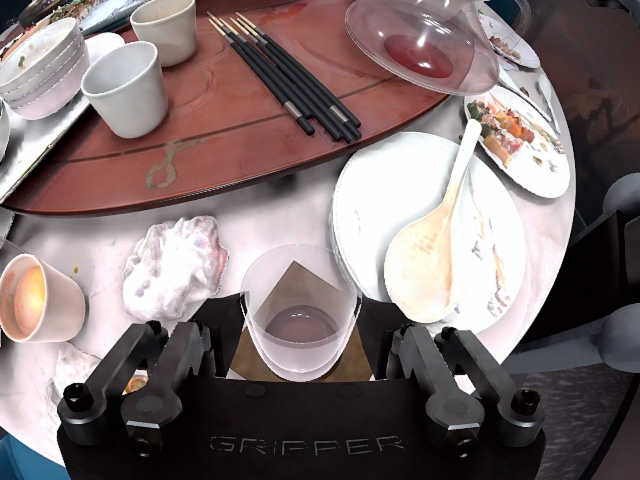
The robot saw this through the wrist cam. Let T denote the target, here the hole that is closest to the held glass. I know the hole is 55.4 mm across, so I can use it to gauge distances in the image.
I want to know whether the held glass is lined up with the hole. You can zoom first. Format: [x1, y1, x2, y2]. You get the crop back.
[210, 250, 370, 410]
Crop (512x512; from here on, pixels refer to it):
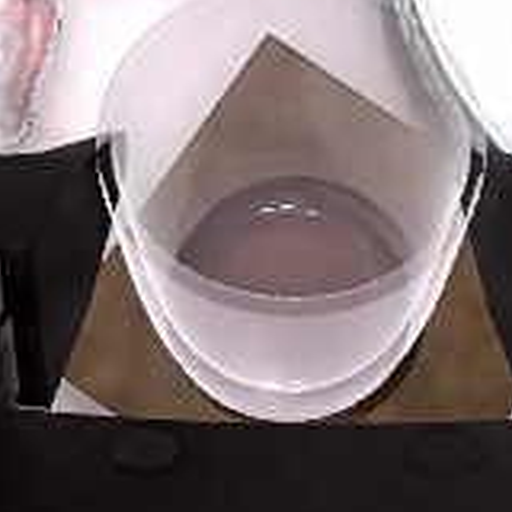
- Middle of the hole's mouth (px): [297, 305]
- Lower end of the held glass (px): [287, 305]
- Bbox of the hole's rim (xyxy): [165, 176, 427, 434]
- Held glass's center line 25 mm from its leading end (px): [288, 255]
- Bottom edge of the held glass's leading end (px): [287, 423]
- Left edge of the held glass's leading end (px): [165, 304]
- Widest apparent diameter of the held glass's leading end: 245 px
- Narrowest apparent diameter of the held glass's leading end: 223 px
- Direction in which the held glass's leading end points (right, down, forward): [-0.07, 0.66, 0.75]
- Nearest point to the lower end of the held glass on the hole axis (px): [301, 305]
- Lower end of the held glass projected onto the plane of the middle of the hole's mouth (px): [284, 305]
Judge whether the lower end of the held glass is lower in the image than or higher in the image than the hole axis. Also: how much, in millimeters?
0.1 mm lower
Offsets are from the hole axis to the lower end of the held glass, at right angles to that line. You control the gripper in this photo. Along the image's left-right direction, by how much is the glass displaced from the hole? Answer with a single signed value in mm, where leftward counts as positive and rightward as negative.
+2.7 mm
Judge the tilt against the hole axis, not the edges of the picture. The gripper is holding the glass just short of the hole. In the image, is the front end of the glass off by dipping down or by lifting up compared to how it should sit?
down
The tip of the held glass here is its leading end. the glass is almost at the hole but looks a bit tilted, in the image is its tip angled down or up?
its tip is angled down.
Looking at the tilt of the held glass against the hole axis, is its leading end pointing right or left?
Right
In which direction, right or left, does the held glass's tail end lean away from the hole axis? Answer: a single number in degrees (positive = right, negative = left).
-3
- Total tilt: 21°
